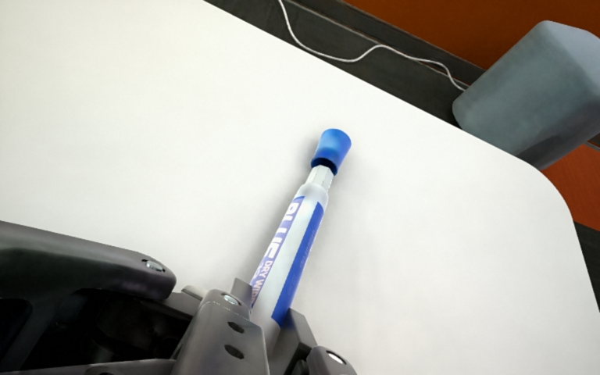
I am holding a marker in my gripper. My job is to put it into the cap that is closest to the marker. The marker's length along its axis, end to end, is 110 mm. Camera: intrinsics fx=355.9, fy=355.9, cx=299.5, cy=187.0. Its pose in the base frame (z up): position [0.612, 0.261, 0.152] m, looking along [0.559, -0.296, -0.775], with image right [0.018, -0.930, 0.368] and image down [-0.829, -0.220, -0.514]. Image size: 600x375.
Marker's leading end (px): (322, 174)
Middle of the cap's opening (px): (324, 167)
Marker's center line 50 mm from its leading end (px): (294, 237)
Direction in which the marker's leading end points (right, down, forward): [0.29, -0.58, 0.76]
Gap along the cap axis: 3.9 mm
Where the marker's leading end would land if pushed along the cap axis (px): (324, 170)
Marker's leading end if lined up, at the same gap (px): (321, 172)
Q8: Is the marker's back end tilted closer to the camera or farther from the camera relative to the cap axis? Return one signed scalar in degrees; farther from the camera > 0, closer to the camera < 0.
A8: -11
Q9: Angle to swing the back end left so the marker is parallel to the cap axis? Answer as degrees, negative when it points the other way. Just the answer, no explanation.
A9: 0
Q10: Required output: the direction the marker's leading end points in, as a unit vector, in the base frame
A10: [0.91, -0.37, -0.18]
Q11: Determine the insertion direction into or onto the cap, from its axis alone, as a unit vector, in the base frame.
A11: [0.94, -0.35, 0.00]
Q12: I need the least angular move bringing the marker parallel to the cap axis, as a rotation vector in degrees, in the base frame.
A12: [-4, -10, 1]
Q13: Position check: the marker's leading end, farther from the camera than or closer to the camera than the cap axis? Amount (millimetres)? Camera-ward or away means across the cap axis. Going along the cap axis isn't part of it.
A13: Farther, 2.0 mm
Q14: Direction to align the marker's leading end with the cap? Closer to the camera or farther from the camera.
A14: Closer
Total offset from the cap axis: 2.2 mm
